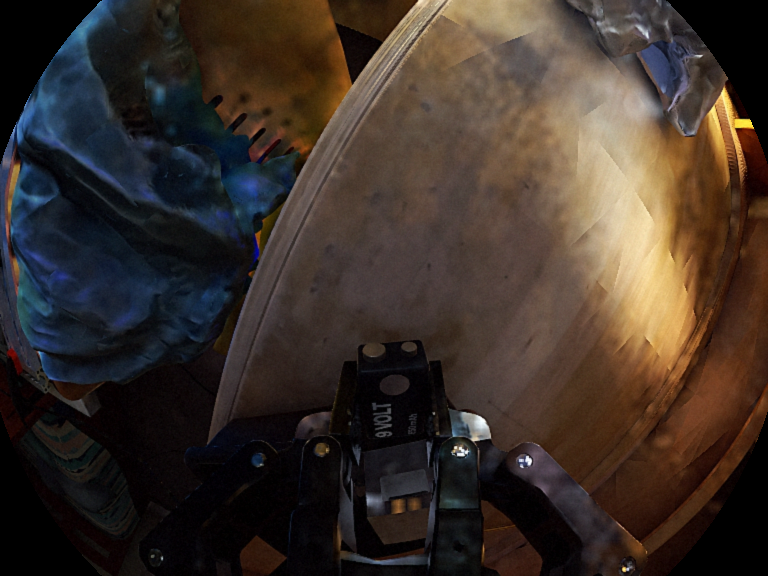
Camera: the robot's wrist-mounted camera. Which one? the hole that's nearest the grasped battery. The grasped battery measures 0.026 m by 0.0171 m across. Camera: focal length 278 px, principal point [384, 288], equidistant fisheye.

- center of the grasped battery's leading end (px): [393, 423]
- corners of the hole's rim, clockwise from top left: [379, 476], [424, 468], [430, 492], [382, 501]
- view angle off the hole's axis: 31°
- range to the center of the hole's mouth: 17.2 cm
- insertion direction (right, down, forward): [0.18, 0.93, 0.32]
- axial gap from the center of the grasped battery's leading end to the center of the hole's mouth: 4.87 cm
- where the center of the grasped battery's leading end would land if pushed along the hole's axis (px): [406, 475]
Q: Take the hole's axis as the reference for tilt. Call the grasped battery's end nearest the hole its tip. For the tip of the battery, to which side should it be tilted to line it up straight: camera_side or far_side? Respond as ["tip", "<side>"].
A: ["tip", "camera_side"]
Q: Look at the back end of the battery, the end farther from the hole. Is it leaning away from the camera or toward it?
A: Toward it
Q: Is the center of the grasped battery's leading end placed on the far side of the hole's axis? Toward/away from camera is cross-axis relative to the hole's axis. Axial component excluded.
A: yes
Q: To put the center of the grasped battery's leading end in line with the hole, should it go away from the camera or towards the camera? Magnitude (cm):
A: towards, 0.61 cm
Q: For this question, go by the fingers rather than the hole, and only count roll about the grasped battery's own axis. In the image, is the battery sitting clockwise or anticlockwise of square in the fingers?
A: anticlockwise
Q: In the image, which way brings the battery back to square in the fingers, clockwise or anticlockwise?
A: clockwise
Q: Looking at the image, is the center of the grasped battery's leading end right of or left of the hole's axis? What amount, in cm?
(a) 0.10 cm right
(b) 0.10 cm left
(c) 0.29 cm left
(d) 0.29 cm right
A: d
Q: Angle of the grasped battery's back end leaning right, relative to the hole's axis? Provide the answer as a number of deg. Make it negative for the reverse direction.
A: 6
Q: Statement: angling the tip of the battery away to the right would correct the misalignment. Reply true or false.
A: true
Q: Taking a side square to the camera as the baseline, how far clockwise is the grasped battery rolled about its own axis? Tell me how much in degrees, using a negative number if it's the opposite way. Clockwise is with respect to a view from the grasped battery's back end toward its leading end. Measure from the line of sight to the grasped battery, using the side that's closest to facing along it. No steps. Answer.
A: -5
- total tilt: 11°
